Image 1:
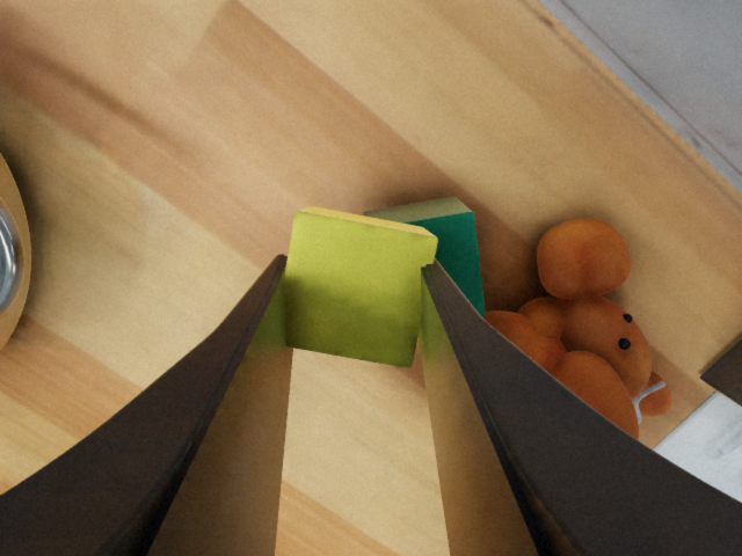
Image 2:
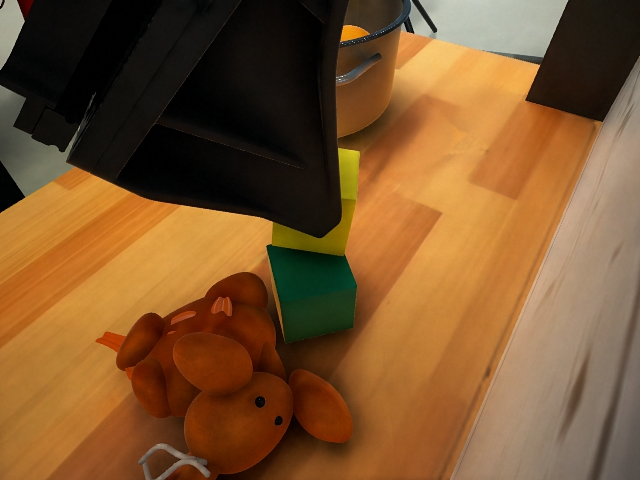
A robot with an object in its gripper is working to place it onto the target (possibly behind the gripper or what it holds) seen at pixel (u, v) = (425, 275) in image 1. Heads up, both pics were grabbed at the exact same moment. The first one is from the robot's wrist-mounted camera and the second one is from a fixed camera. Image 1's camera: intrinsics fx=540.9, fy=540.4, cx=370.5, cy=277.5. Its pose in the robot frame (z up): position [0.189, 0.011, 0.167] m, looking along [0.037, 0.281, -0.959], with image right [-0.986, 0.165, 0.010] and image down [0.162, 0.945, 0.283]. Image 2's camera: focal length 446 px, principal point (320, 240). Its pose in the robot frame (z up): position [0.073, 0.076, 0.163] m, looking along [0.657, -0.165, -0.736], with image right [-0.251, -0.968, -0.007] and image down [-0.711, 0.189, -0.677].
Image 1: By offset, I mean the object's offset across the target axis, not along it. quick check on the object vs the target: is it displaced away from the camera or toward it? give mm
toward the camera, 5 mm
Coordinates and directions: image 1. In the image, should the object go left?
No
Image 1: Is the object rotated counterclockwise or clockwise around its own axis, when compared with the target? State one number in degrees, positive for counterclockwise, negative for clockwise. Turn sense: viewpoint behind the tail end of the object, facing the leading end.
-20
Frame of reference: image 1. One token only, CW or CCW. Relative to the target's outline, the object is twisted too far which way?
CW
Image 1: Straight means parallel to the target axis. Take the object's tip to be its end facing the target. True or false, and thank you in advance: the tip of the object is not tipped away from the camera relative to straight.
False
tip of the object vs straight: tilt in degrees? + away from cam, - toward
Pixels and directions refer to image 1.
+7°
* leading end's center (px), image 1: (357, 270)
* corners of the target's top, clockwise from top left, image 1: (360, 230), (474, 211), (486, 318), (379, 335)
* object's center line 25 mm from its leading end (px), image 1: (355, 288)
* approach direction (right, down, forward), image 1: [-0.01, -0.28, 0.96]
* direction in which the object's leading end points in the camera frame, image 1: [0.00, -0.16, 0.99]
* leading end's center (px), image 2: (311, 225)
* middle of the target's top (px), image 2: (309, 264)
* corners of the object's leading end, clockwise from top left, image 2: (283, 196), (348, 206), (343, 257), (271, 246)
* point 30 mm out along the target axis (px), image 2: (307, 207)
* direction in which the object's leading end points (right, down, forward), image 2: [-0.11, 0.68, 0.72]
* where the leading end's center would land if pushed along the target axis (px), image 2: (311, 230)
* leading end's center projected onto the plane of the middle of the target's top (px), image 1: (357, 267)
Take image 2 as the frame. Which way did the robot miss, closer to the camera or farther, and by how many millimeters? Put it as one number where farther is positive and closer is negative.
+18 mm
